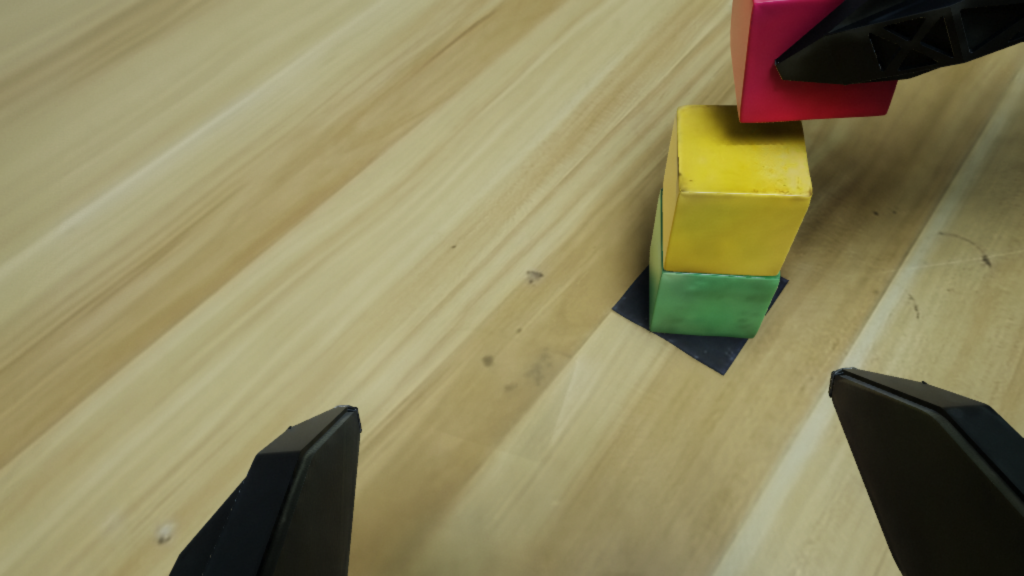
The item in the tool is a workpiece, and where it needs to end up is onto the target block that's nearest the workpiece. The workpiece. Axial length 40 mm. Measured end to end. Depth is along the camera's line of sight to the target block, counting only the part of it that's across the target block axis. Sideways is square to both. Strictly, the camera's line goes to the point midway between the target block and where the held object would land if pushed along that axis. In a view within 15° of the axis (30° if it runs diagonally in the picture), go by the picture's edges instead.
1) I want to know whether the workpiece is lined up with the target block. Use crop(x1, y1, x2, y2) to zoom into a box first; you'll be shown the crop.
crop(600, 0, 950, 350)
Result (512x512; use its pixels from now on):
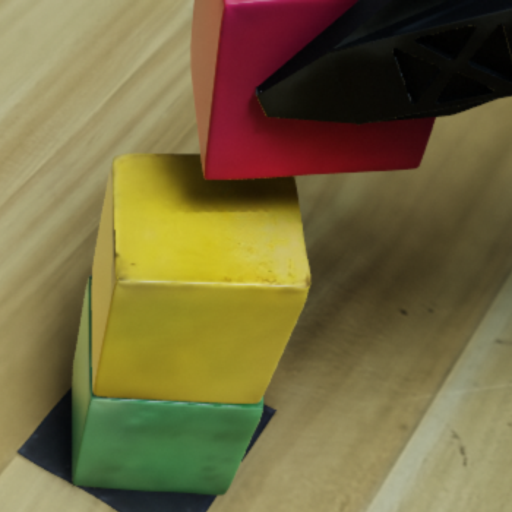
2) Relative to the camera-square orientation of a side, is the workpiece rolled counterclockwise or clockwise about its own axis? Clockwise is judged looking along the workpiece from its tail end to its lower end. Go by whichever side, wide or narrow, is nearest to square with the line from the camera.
counterclockwise
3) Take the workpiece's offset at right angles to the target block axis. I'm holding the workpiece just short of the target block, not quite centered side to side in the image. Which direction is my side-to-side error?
Rightward.
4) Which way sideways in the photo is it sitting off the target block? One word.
right
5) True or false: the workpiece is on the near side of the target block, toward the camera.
False
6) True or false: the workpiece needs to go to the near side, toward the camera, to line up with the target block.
True
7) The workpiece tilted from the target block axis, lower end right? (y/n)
yes
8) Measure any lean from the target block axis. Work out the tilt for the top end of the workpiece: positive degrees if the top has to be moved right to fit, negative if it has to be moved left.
+6.5°
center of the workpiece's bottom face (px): (295, 111)
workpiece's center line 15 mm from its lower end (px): (308, 47)
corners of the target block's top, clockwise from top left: (109, 149), (291, 153), (317, 288), (115, 281)
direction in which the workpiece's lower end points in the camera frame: [0.17, 0.58, 0.80]
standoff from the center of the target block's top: 12.9 mm
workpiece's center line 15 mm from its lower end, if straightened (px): (317, 48)
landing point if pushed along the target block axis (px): (278, 160)
